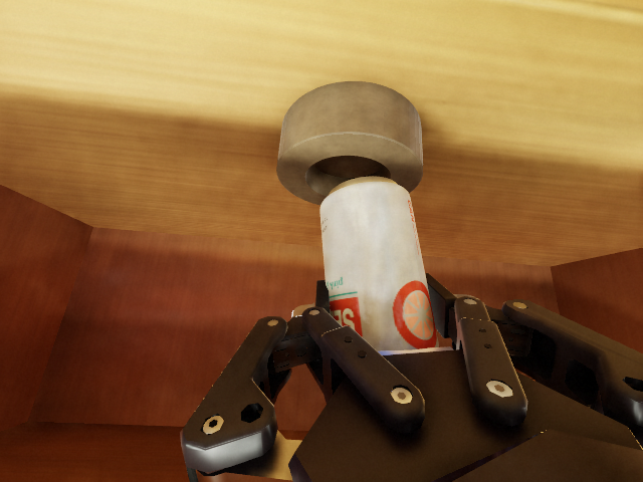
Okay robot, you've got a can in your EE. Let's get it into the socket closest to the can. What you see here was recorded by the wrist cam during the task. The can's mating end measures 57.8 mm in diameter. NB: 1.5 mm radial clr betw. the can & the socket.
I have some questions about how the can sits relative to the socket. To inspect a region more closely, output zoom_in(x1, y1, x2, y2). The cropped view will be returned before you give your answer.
zoom_in(200, 100, 500, 400)
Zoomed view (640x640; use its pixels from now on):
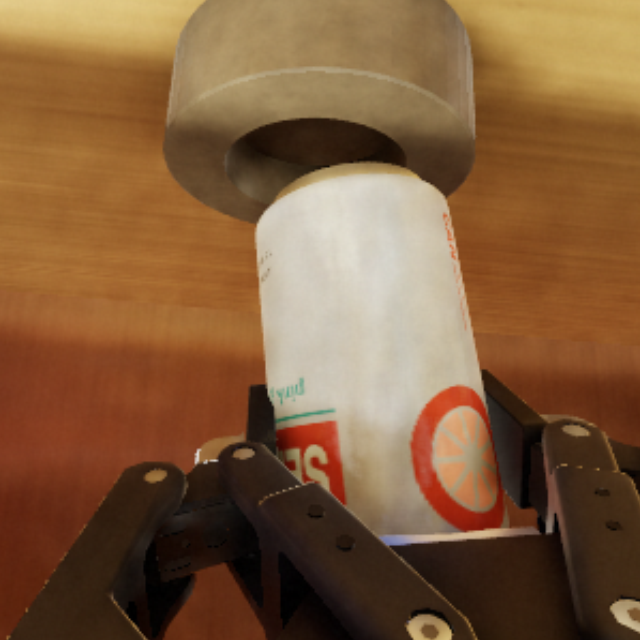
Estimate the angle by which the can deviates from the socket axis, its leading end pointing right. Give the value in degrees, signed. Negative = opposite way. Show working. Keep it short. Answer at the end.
Leading end at (346, 201)
50 mm back along its center line: (367, 360)
If it were straight, that would be at (342, 360)
The difference has a component of 24.7 px right
At about 3.57 px/mm, that's 24.7 / 3.57 = 6.9 mm
Its rear end leans asin(6.9 / 50) = 8° that way, so its leading end points left
Answer: -8
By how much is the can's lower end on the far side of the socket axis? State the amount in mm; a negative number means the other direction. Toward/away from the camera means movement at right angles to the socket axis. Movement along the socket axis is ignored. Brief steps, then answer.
Leading end at (346, 201), socket at (314, 172)
Gap along the axis ≈ 15.5 mm
Pushed straight in, it lands at (347, 157)
Its miss has a component of 15.2 px toward the camera
Scale that way ≈ 1.59 px/mm
Offset = 15.2 / 1.59 = 9.6 mm
Answer: -9.6
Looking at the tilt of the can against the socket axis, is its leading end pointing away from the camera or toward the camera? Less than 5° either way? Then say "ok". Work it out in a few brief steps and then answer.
If it were straight, the can would be seen about 63° from end-on
It's seen about 63° from end-on
Its rear end leans 63 - 63 = 0°
Answer: ok
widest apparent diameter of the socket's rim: 183 px
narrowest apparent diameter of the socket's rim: 94 px
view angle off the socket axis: 60°
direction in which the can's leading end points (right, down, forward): [-0.07, -0.95, 0.30]
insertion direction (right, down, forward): [0.07, -0.96, 0.28]
